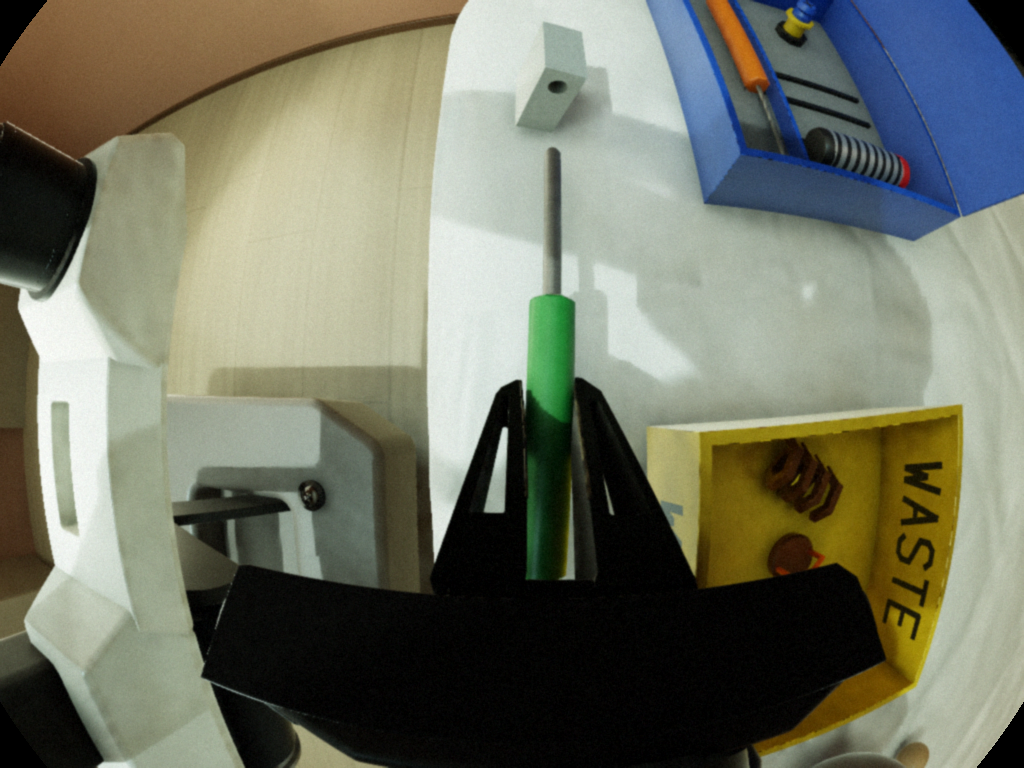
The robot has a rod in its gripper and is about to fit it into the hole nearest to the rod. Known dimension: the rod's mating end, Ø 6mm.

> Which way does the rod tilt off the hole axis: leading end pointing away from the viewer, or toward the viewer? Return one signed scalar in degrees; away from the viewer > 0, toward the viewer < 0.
3.3

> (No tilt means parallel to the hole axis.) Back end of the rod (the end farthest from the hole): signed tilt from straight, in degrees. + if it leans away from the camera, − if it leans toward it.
-3.3°

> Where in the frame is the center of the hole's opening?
[557, 87]

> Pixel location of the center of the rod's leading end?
[552, 149]

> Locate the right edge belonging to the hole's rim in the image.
[567, 87]

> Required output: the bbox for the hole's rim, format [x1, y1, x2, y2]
[547, 80, 567, 93]

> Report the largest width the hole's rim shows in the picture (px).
20

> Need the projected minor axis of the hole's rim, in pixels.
13

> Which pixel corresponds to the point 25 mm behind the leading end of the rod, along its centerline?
[552, 204]

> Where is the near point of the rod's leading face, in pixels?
[552, 145]

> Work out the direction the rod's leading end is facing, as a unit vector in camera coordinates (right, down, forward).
[0.04, -0.99, 0.13]

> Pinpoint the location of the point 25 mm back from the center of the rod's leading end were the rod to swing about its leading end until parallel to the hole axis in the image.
[554, 206]
